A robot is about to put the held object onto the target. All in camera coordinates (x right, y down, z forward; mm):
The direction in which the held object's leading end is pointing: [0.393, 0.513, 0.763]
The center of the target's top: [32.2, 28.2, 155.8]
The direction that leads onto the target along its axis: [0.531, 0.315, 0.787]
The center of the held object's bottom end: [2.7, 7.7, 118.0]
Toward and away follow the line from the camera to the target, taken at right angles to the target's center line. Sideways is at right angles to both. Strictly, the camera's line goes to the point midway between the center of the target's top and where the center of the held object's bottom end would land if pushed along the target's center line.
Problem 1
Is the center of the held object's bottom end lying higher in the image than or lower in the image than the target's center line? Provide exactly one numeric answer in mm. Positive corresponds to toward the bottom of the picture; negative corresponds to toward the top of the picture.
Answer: -3.0

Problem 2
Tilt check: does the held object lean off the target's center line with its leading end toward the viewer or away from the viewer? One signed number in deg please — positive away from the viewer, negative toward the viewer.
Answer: 1

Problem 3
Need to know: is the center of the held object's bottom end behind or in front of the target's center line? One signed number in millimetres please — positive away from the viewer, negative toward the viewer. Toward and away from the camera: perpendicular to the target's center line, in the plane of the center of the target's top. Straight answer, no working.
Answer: 4.6

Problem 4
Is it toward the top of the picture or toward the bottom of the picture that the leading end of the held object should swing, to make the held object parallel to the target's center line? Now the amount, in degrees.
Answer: up, 14 degrees
